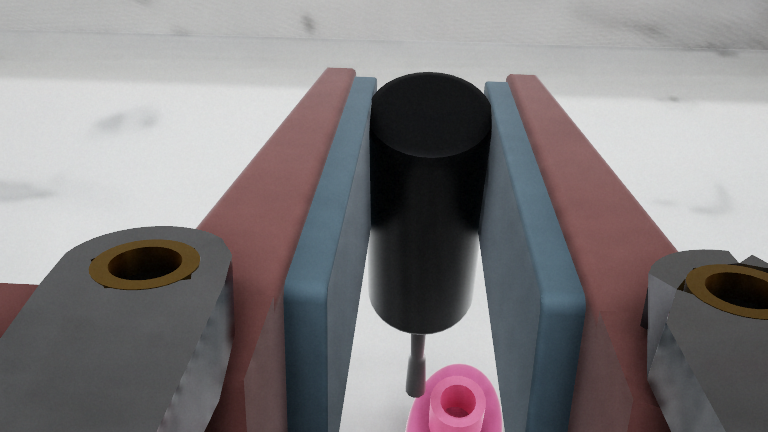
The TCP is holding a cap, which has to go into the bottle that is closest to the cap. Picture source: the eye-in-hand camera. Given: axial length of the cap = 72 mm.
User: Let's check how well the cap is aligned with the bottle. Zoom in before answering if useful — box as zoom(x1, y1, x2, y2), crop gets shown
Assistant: zoom(320, 242, 510, 432)
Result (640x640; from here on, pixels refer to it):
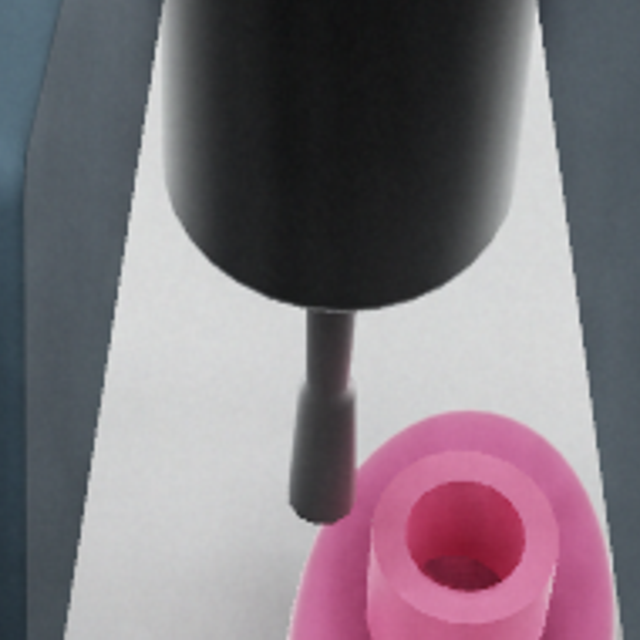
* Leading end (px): (321, 493)
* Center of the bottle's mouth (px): (465, 535)
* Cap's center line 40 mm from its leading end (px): (343, 81)
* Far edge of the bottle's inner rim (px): (469, 480)
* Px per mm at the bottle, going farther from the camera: 15.5
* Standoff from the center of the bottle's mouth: 7.7 mm
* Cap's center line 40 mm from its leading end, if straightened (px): (337, 95)
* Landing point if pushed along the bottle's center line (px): (319, 551)
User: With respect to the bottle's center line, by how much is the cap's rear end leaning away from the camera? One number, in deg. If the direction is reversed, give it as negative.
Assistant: +1
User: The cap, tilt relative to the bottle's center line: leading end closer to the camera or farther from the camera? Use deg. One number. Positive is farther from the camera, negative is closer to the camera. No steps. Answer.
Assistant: -1
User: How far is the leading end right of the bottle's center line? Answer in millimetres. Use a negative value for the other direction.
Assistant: -8.5
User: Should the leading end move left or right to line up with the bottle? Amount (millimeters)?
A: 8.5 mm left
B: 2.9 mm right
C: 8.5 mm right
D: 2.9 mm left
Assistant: C
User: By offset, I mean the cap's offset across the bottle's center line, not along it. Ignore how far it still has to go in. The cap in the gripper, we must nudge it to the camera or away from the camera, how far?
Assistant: Away from the camera, 2.1 mm.
